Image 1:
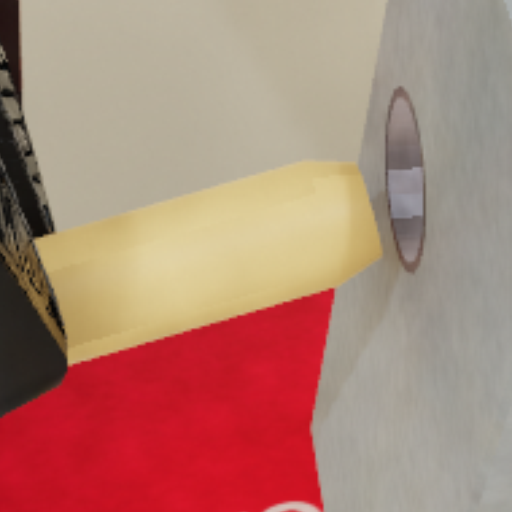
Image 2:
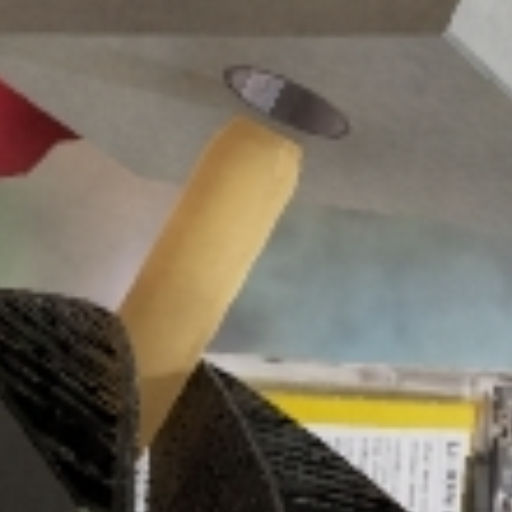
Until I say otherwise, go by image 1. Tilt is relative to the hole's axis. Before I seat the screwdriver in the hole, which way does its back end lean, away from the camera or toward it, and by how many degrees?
Away from the camera, by 6.6 degrees.
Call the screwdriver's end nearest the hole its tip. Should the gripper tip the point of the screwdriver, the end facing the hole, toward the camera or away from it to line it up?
Away from it
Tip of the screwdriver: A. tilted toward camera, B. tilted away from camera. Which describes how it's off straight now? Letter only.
A
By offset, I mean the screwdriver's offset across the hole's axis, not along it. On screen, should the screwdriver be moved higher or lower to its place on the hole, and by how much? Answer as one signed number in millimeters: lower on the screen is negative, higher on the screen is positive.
+2.8 mm
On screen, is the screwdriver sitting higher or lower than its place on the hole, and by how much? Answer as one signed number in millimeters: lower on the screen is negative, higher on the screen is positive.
-2.8 mm
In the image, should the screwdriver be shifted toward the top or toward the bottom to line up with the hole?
Toward the top
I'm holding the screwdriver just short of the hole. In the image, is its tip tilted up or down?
Up
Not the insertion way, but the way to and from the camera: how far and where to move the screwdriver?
1.1 mm closer to the camera
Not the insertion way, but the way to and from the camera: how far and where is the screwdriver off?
1.1 mm too far from the camera
